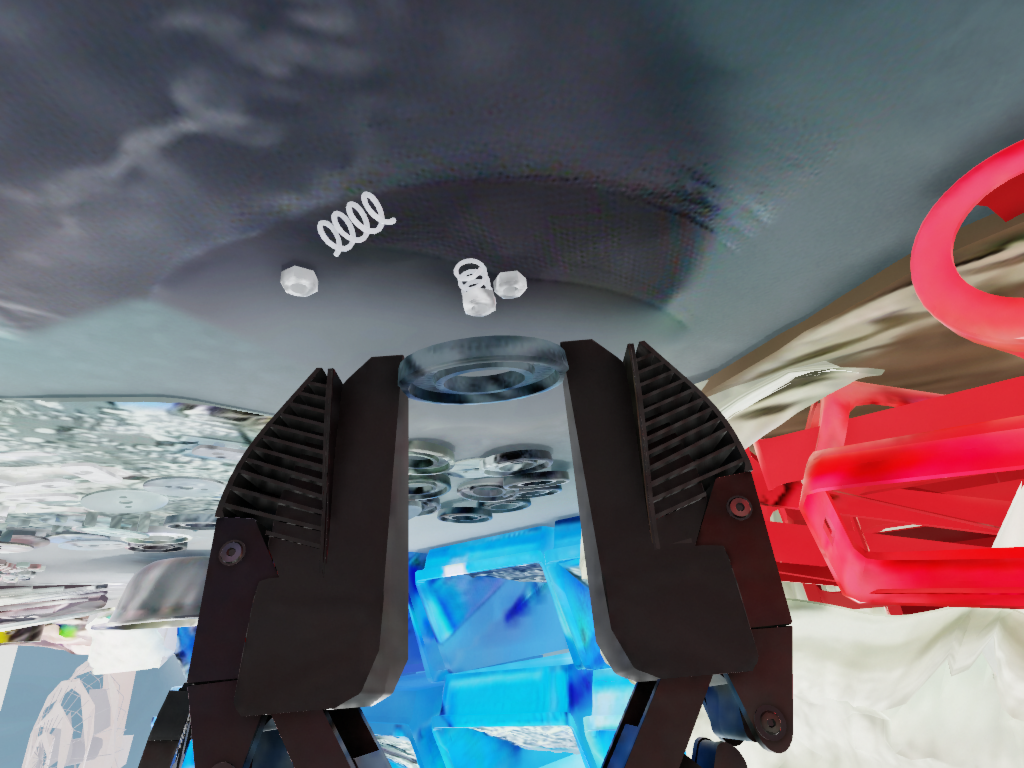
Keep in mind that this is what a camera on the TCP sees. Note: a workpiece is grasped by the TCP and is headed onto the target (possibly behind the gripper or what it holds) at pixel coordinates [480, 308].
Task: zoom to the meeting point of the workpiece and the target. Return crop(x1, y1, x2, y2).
crop(390, 270, 650, 530)
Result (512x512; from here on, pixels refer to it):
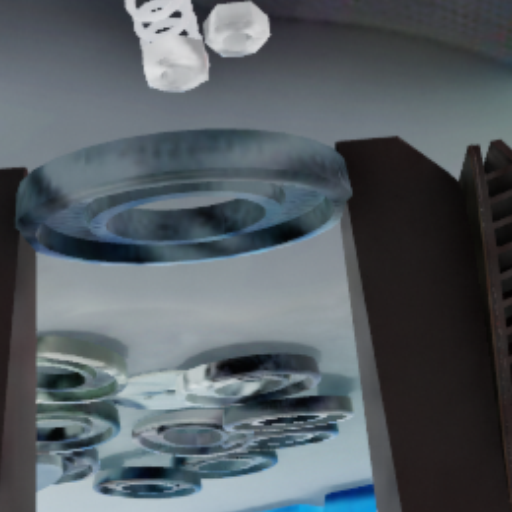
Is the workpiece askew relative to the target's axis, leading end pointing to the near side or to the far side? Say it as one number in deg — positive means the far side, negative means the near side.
-10
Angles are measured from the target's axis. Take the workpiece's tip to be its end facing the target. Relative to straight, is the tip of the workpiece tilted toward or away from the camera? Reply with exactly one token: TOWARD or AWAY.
TOWARD
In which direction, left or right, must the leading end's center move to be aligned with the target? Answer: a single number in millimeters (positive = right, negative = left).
0.5
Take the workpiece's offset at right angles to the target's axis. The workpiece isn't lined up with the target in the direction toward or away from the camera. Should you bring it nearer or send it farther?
Nearer
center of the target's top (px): (178, 76)
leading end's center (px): (183, 187)
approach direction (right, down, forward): [-0.09, -0.90, 0.42]
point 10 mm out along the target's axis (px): (182, 135)
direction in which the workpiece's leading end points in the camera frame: [-0.10, -0.96, 0.25]
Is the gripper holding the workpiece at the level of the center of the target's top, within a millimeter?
no
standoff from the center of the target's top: 17.2 mm
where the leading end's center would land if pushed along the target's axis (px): (175, 85)
